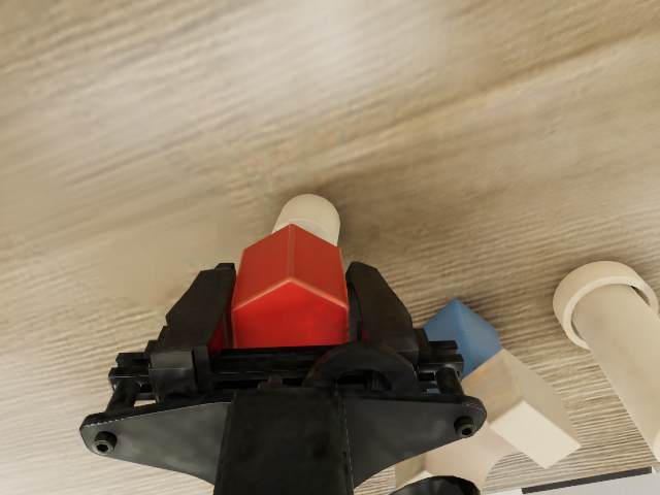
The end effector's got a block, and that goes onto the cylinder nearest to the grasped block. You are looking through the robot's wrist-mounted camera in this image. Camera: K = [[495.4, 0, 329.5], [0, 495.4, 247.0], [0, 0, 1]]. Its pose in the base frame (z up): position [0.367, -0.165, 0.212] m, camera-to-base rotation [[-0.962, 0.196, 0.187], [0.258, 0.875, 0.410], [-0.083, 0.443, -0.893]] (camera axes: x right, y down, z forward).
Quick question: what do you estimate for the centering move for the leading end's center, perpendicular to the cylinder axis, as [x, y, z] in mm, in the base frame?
[-2.8, -3.2, 0.0]

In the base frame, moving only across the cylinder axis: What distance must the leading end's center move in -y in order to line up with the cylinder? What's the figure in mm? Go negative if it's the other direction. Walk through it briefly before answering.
Move right ≈ 0.7 mm, along [-0.85, 0.52, 0.00]
Move away from the camera ≈ -4.2 mm, along [0.52, 0.85, 0.00]
y: 0.7 × 0.52 + -4.2 × 0.85 = -3.2 mm
Answer: 3.2

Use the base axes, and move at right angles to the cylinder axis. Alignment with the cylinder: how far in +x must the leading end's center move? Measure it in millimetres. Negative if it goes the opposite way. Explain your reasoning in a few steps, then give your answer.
Move right ≈ 0.7 mm, along [-0.85, 0.52, 0.00]
Move away from the camera ≈ -4.2 mm, along [0.52, 0.85, 0.00]
x: 0.7 × -0.85 + -4.2 × 0.52 = -2.8 mm
Answer: -2.8

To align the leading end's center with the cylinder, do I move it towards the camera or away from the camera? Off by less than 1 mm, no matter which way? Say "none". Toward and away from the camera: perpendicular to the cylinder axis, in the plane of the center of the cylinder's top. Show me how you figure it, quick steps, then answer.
Leading end at (292, 272), cylinder at (301, 250)
Gap along the axis ≈ 12.1 mm
Pushed straight on, it lands at (297, 258)
Its miss has a component of 8.8 px away from the camera
Scale that way ≈ 2.11 px/mm
Offset = 8.8 / 2.11 = 4.2 mm
Answer: towards

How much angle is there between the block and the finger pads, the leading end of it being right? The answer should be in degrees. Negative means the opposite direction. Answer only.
0

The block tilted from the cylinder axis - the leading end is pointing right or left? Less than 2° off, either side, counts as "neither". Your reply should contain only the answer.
left

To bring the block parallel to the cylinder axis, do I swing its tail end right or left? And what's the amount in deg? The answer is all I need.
left, 8°

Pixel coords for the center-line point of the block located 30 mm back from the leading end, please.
(291, 317)

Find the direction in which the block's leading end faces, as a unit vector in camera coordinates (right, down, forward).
[-0.06, -0.47, 0.88]

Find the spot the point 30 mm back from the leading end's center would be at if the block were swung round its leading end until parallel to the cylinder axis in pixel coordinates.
(279, 315)
